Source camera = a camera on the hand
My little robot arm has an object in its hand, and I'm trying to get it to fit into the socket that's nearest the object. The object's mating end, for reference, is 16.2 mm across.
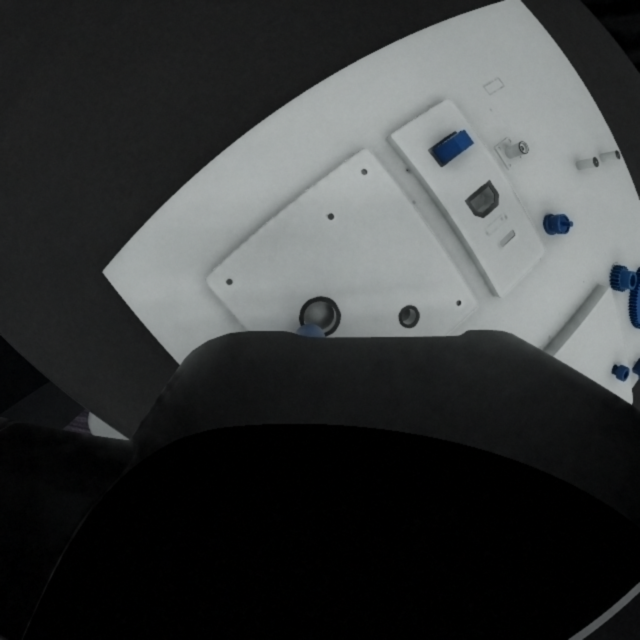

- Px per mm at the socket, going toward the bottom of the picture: 1.9
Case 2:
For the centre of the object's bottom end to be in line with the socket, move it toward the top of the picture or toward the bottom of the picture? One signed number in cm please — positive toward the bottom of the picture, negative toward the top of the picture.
-1.04
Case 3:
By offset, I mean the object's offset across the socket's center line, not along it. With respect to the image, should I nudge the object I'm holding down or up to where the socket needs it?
up
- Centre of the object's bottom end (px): [309, 338]
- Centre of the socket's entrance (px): [320, 317]
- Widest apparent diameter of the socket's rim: 33 px
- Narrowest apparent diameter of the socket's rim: 32 px
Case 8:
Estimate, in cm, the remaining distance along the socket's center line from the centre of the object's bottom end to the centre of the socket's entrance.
Unclear when looking along the axis: roughly 0.00 to 1.30 cm. A look from the side would help.
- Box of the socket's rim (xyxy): [303, 301, 336, 333]
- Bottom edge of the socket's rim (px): [320, 333]
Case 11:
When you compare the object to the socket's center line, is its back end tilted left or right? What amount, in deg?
Hard to tell from this view: somewhere between 27° left and 7° right. A closer look or another angle would help.
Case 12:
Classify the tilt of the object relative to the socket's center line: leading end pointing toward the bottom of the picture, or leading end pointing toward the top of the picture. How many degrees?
Unclear from this view: probably between 4° up and 30° down. I'd look again from closer, or from another side.
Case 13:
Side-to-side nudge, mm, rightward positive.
5.8 mm
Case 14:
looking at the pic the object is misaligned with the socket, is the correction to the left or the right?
to the right
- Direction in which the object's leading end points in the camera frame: [-0.09, -0.21, 0.97]
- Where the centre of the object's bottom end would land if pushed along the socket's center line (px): [309, 337]
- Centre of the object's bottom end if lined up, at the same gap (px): [320, 318]
